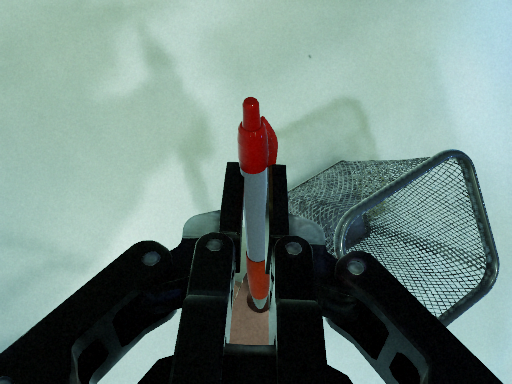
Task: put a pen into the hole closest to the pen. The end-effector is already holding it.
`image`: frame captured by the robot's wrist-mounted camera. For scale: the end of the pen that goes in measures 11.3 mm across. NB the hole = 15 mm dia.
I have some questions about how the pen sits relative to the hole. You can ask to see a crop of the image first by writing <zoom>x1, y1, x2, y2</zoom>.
<zoom>230, 250, 330, 350</zoom>
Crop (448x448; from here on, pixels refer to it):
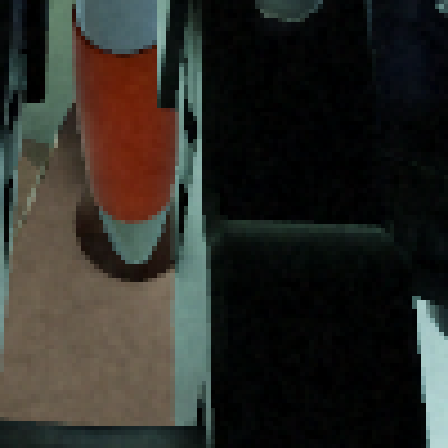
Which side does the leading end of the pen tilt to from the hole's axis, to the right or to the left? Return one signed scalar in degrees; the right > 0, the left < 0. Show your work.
Leading end at [135, 249]
50 mm back along its center line: [125, 39]
If it were straight, that would be at [224, 110]
The difference has a component of 94.3 px to the left
At about 9.31 px/mm, that's 94.3 / 9.31 = 10.1 mm
Its rear end leans asin(10.1 / 50) = 12° that way, so its leading end points to the right
Answer: +12
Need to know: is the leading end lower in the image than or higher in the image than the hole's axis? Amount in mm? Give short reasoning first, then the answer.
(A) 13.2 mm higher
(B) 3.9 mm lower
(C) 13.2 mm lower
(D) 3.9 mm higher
Leading end at [135, 249], hole at [132, 223]
Gap along the axis ≈ 1.9 mm
Pushed straight in, it lands at [132, 253]
Its miss has a component of 30.1 px toward the bottom of the picture
Scale that way ≈ 7.76 px/mm
Offset = 30.1 / 7.76 = 3.9 mm
Answer: B
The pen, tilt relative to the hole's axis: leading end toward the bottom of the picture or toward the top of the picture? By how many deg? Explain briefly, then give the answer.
Leading end at [135, 249]
50 mm back along its center line: [125, 39]
If it were straight, that would be at [224, 110]
The difference has a component of 70.8 px toward the top of the picture
At about 8.95 px/mm, that's 70.8 / 8.95 = 7.9 mm
Its rear end leans asin(7.9 / 50) = 9° that way, so its leading end points toward the bottom of the picture
Answer: 9° down
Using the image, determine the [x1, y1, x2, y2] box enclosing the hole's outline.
[74, 166, 188, 281]
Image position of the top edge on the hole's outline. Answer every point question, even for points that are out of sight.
[131, 166]
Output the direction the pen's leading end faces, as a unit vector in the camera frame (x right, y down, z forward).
[0.03, 0.65, 0.76]
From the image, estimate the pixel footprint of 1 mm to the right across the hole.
7.7
